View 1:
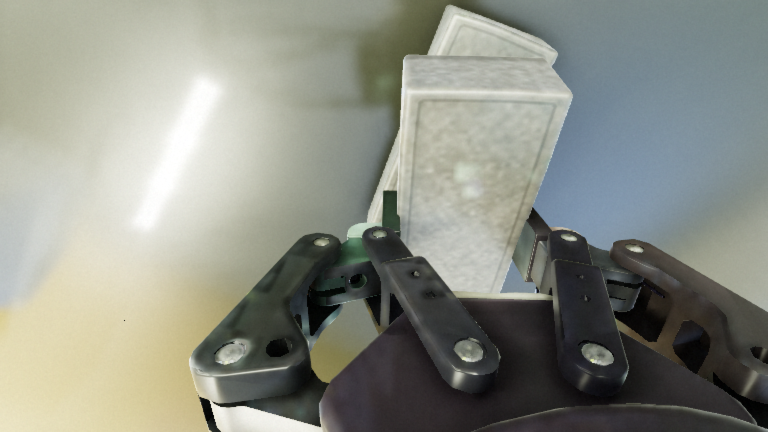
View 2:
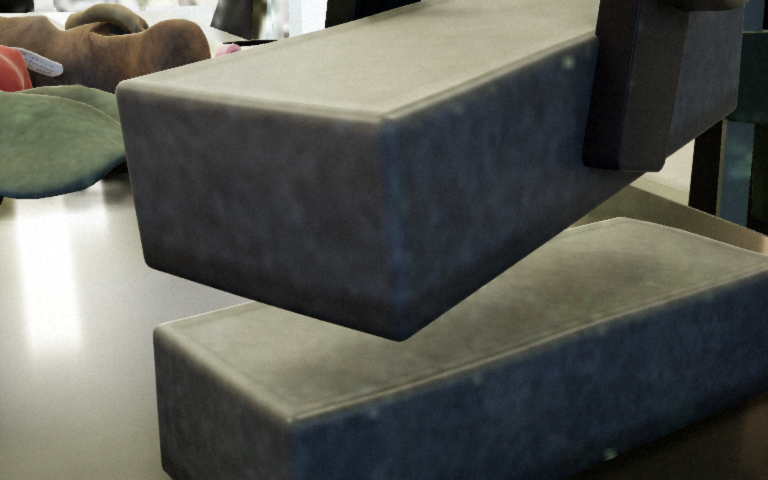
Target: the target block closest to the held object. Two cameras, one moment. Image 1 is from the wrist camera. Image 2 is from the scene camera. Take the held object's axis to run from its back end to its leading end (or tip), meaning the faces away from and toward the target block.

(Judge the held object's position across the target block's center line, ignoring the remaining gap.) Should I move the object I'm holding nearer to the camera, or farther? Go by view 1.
I should move it nearer.
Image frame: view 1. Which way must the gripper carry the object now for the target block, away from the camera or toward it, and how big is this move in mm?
Toward the camera, 4 mm.
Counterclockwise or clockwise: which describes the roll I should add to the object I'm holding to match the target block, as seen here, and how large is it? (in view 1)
Clockwise, 16.6°.
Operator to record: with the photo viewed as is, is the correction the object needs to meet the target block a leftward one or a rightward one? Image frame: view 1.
Rightward
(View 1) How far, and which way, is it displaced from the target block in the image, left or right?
1 mm left
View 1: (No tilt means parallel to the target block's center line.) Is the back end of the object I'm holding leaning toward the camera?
No.
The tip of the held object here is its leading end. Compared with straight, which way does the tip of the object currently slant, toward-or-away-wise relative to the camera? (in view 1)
Toward the camera
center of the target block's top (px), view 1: (446,162)
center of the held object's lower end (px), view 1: (449,194)
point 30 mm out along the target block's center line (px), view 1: (452,195)
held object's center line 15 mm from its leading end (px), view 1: (453,217)
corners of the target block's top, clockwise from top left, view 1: (452,9), (563,52), (442,263), (363,241)
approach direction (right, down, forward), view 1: [0.04, -0.59, 0.81]
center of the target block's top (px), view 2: (503,287)
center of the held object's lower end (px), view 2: (494,178)
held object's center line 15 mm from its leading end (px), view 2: (492,98)
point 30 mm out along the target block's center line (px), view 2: (506,134)
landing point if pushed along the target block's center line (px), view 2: (491,293)
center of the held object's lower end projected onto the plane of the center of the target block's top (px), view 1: (445,170)
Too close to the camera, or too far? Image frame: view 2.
Too close.
